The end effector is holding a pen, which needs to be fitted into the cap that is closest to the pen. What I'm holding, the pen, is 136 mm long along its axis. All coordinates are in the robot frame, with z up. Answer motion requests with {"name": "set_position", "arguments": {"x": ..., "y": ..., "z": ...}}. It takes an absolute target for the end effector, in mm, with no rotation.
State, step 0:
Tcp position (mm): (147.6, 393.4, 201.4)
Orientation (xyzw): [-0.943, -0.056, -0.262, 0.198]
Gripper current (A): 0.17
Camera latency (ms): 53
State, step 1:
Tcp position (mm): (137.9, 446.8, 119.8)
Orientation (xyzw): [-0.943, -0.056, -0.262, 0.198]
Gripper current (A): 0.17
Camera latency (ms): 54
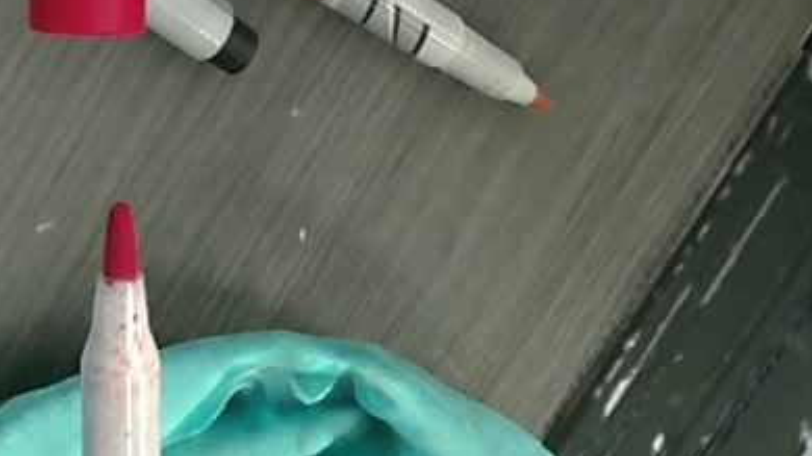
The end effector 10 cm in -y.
{"name": "set_position", "arguments": {"x": 137.9, "y": 346.8, "z": 119.8}}

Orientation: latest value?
[-0.943, -0.056, -0.262, 0.198]
